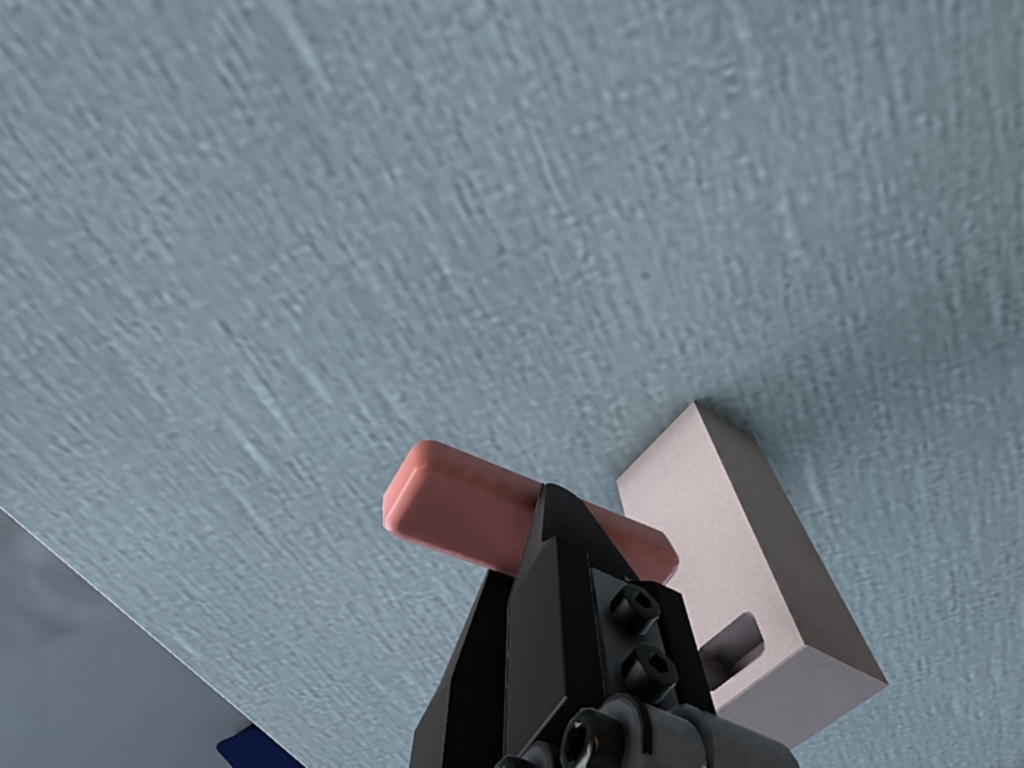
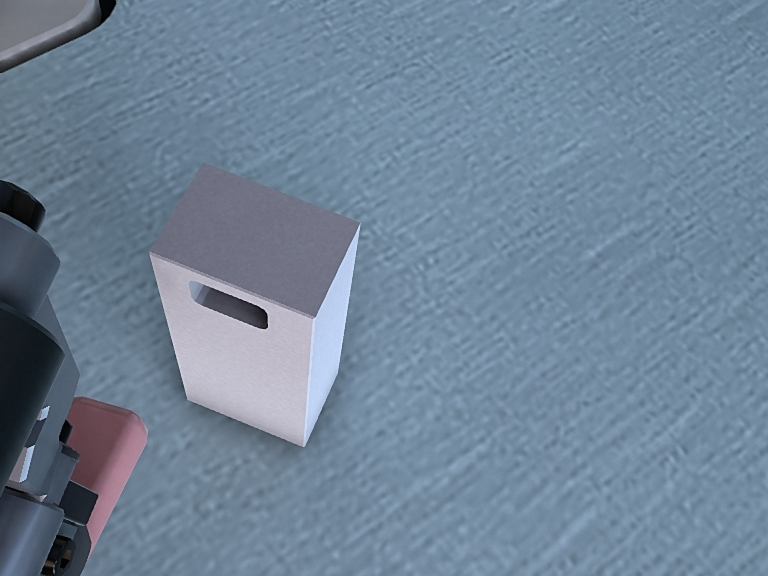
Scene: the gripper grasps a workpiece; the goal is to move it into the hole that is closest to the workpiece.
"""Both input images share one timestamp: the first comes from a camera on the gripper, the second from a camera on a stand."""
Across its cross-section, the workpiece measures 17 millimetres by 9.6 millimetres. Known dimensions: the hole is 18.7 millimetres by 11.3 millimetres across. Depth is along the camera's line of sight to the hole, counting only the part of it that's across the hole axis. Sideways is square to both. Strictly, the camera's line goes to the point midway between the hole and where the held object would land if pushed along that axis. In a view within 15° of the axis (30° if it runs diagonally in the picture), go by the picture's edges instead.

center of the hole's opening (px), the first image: [729, 651]
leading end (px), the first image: [655, 577]
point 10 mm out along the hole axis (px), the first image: [696, 636]
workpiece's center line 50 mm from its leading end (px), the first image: [436, 495]
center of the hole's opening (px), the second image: [228, 305]
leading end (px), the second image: [113, 409]
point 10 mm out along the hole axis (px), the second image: [208, 343]
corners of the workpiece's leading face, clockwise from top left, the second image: [71, 389], [141, 409], [153, 429], [85, 410]
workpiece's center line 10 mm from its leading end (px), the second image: [89, 454]
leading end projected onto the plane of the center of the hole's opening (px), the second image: [184, 285]
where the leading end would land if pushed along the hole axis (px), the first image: [765, 630]
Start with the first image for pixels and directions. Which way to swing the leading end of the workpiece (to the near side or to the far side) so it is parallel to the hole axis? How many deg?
near side, 1 degree
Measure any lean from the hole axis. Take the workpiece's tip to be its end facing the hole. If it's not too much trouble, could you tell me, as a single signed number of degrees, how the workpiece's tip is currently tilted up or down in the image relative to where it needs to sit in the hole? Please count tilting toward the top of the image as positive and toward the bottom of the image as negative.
+5°
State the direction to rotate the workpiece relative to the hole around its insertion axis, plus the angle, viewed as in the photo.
clockwise, 9°
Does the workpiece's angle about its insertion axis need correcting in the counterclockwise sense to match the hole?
No.
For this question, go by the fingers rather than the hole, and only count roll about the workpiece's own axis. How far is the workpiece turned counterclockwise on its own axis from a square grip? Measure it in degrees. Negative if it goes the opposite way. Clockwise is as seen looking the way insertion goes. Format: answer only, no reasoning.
+2
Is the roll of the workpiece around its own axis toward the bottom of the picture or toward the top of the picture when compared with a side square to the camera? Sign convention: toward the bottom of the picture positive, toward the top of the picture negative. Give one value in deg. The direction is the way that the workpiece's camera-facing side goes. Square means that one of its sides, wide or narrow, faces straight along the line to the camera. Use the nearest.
+30
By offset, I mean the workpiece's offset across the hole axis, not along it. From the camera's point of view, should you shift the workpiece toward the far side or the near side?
The far side
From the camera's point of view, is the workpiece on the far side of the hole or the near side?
The near side
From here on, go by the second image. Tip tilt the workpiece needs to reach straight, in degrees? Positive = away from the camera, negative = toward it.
-5°
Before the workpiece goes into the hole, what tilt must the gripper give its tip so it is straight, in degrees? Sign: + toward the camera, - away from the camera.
+5°
